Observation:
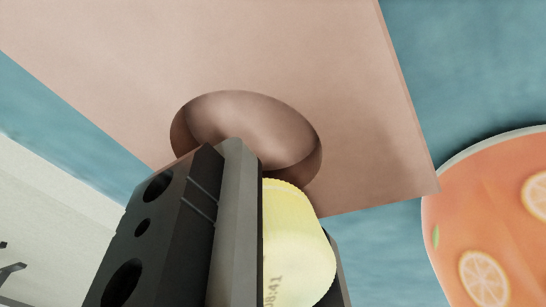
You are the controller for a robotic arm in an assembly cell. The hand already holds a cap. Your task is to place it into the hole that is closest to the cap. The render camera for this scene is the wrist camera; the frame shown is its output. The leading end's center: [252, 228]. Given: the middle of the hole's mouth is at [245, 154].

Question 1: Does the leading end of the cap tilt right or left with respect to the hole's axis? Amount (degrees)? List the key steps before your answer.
Leading end at [252, 228]
10 mm back along its center line: [260, 262]
If it were straight, that would be at [244, 269]
The difference has a component of 13.7 px right
At about 4.62 px/mm, that's 13.7 / 4.62 = 3.0 mm
Its back end leans asin(3.0 / 10) = 17° that way, so its leading end points left
Answer: left, 17 degrees
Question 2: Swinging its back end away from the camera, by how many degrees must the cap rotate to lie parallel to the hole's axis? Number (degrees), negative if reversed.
17
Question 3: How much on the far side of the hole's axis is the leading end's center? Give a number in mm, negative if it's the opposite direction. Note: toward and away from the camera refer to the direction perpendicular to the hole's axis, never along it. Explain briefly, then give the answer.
Leading end at [252, 228], hole at [245, 154]
Gap along the axis ≈ 9.7 mm
Pushed straight in, it lands at [258, 195]
Its miss has a component of 37.5 px farther from the camera
Scale that way ≈ 2.53 px/mm
Offset = 37.5 / 2.53 = 14.8 mm
Answer: 14.8
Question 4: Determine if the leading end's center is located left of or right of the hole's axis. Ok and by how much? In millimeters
right, 5.1 mm
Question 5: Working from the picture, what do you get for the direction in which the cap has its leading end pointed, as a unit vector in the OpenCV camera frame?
[-0.24, -0.53, 0.82]
